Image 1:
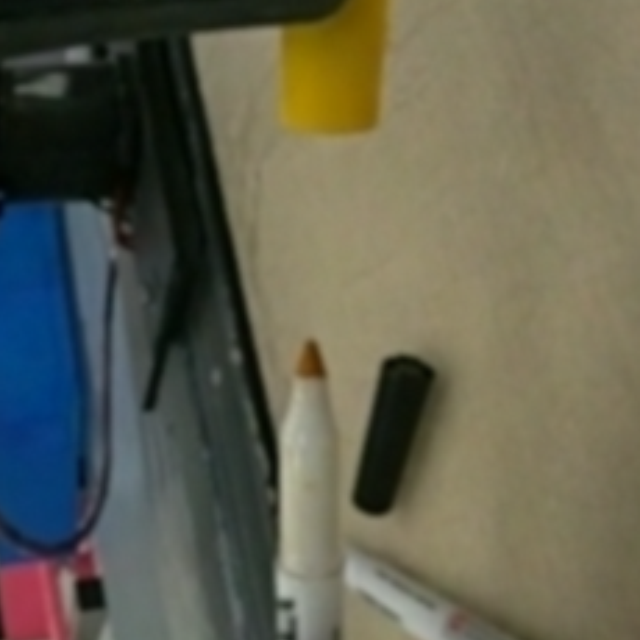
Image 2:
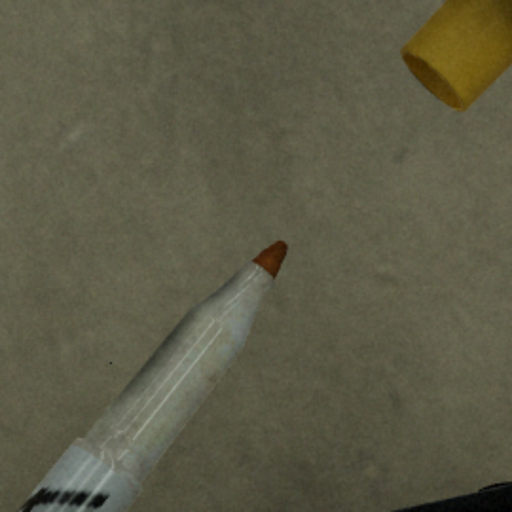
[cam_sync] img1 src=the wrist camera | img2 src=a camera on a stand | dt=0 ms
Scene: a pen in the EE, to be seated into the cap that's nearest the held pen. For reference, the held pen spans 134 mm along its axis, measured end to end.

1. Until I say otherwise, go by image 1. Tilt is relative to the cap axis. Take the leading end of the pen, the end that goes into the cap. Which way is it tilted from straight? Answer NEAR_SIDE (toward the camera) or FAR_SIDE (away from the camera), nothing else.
FAR_SIDE

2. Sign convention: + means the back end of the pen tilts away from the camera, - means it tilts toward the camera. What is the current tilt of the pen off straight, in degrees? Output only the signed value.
-6

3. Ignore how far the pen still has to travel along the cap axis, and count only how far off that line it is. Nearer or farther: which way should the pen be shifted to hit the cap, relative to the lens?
Farther

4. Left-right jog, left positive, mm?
-1.7 mm

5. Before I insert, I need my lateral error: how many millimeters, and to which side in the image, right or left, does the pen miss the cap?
1.7 mm, left
